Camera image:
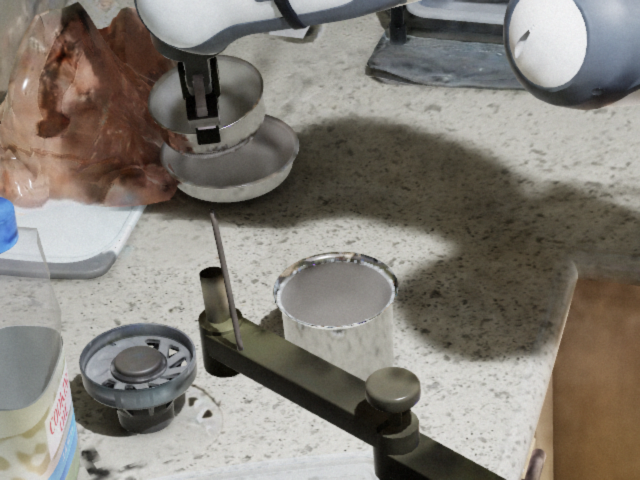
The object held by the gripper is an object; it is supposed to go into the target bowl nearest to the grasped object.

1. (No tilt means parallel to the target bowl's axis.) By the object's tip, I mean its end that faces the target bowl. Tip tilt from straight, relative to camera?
8° away from the camera.
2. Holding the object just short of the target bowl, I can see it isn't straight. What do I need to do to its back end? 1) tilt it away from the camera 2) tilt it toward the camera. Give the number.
1
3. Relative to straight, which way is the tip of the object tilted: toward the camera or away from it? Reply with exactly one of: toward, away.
away
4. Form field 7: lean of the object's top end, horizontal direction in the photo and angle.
Left, 7°
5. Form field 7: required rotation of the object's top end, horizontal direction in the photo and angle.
Right, 7°
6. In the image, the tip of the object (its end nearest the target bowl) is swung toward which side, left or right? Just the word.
right
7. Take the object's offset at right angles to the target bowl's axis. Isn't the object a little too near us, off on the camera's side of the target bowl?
No
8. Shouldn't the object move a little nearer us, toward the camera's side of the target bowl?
Yes
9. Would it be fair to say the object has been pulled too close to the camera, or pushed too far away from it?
pushed
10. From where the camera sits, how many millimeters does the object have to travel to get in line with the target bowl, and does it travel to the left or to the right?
11.8 mm, to the right
